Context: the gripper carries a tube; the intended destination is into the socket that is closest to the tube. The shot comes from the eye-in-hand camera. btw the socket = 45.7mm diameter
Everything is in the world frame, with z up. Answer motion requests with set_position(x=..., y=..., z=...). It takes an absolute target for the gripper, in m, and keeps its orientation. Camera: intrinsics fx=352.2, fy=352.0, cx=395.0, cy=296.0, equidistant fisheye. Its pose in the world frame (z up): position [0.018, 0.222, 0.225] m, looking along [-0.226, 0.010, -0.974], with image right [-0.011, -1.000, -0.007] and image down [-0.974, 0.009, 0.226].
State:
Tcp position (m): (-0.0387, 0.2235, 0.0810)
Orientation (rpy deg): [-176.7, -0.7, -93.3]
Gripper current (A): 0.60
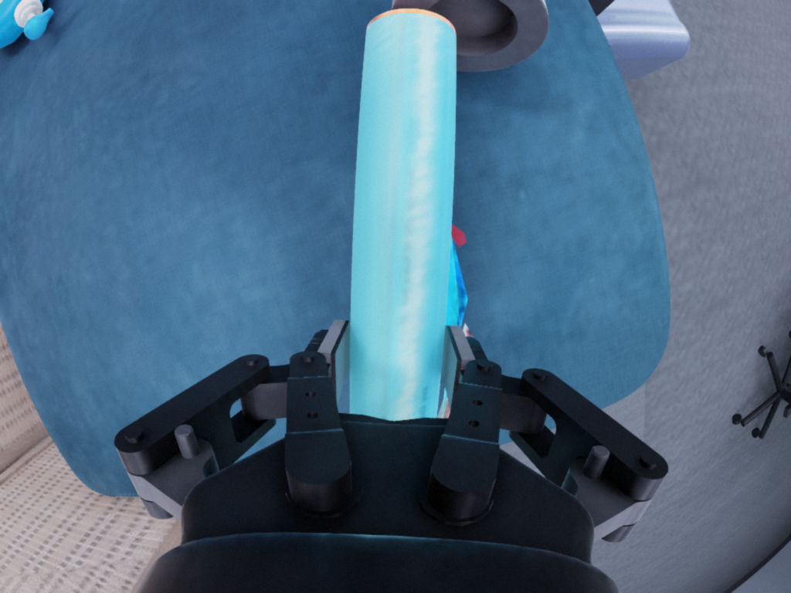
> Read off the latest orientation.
[-176.7, -0.7, -93.3]
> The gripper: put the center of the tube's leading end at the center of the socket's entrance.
set_position(x=-0.0337, y=0.1950, z=0.0803)
